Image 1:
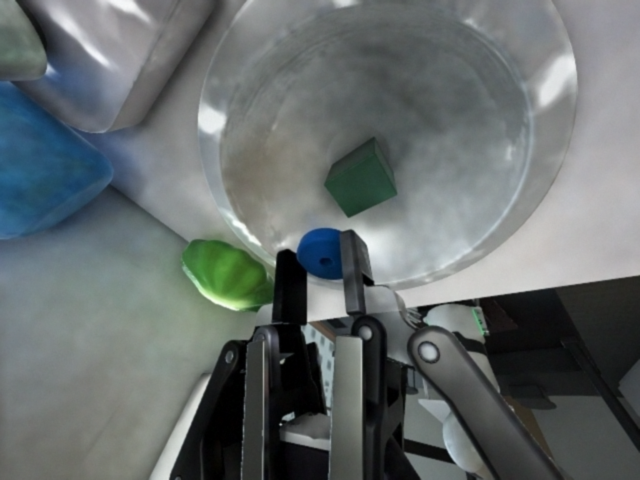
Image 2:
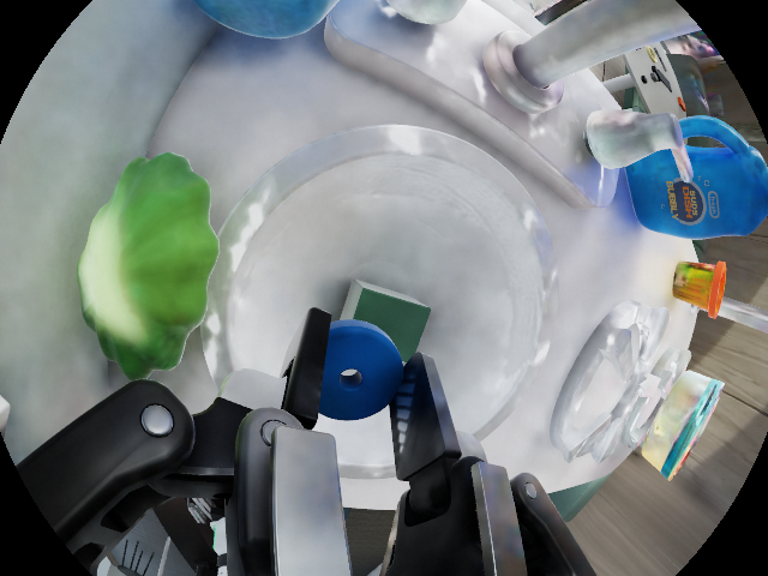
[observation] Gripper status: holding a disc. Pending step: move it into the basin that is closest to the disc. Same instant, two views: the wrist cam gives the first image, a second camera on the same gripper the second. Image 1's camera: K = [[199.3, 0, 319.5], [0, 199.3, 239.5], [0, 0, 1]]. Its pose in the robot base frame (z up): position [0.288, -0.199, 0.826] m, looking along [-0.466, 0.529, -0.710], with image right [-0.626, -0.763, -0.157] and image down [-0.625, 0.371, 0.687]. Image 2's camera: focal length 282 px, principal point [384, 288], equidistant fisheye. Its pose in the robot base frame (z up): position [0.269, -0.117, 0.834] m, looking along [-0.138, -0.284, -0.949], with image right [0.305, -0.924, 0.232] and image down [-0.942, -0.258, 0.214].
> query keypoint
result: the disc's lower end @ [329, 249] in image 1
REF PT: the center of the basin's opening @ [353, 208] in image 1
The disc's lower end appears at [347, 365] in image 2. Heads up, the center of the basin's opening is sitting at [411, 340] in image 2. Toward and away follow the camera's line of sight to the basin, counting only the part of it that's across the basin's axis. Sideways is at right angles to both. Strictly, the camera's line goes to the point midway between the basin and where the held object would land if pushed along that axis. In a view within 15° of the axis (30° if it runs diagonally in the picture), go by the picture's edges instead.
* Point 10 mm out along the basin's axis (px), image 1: [353, 219]
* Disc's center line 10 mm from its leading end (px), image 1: [326, 262]
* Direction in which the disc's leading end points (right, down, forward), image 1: [0.18, -0.69, 0.70]
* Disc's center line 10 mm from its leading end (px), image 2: [350, 380]
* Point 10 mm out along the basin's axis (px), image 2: [419, 350]
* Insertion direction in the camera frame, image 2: [-0.23, -0.21, 0.95]
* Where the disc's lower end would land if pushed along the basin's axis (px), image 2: [345, 354]
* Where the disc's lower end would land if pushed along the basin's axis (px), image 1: [331, 238]
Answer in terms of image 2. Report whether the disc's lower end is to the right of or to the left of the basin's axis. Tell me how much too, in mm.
25.3 mm left
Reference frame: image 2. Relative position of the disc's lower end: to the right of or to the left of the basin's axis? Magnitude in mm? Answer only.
25.3 mm left
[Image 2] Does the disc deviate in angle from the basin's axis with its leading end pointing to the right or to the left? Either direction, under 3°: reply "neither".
neither
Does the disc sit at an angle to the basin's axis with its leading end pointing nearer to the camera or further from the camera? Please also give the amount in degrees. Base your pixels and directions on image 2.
1° further
